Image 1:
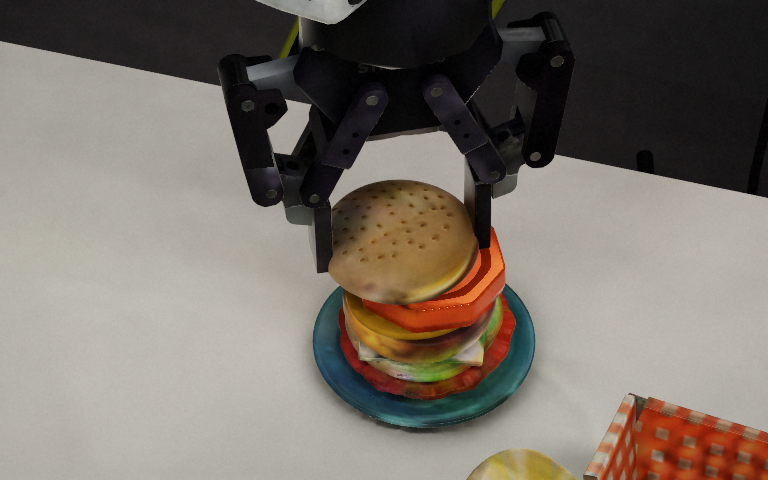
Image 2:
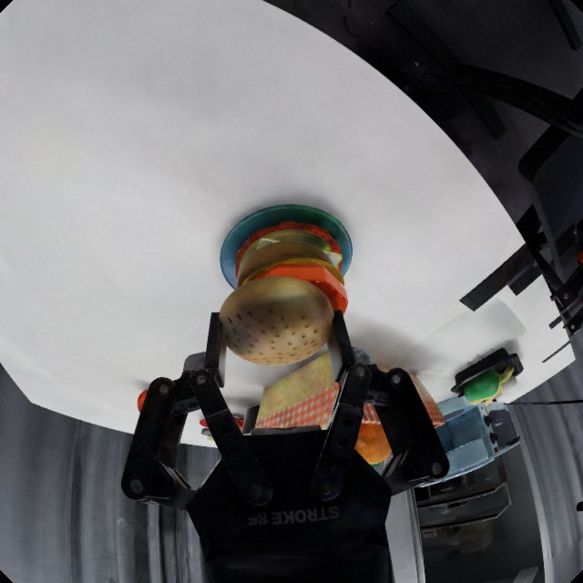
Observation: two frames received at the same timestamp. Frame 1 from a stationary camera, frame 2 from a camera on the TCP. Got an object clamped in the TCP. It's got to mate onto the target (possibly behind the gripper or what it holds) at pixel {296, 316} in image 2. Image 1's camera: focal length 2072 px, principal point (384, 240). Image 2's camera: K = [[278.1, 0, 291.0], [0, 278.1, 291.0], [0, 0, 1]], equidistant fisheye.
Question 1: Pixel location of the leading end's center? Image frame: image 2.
(275, 318)
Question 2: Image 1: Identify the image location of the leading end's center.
(398, 251)
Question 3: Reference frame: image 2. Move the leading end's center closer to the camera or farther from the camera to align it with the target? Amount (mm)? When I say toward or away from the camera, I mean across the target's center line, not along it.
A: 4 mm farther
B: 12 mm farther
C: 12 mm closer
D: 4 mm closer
A
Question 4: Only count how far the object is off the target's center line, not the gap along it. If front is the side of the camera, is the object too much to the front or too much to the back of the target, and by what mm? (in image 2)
Too much to the front, 4 mm.
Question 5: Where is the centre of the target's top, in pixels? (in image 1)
(429, 255)
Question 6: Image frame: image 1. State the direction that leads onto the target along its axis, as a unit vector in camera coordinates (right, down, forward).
[0.00, 0.69, 0.72]
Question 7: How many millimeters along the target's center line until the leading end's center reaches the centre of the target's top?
3 mm
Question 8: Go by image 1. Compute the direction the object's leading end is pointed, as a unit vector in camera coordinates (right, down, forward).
[0.02, 0.74, 0.67]
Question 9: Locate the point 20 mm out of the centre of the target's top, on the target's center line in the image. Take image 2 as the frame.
(299, 343)
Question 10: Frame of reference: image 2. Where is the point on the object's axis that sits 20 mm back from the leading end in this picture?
(277, 345)
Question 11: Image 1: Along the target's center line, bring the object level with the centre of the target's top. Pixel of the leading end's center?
(398, 255)
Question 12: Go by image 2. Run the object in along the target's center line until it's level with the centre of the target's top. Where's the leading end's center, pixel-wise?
(275, 314)
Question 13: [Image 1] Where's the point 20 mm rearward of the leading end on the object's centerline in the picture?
(398, 216)
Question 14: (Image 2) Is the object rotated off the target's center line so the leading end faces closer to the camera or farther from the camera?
farther
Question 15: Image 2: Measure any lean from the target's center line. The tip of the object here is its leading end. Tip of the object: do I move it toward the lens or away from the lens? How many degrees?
Toward the lens, 4°
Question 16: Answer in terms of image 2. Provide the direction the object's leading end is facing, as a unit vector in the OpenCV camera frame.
[-0.09, -0.69, 0.72]
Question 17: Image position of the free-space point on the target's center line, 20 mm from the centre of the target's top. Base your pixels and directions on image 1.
(430, 222)
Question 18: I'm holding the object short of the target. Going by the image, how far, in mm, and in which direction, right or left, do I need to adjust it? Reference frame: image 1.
13 mm, right
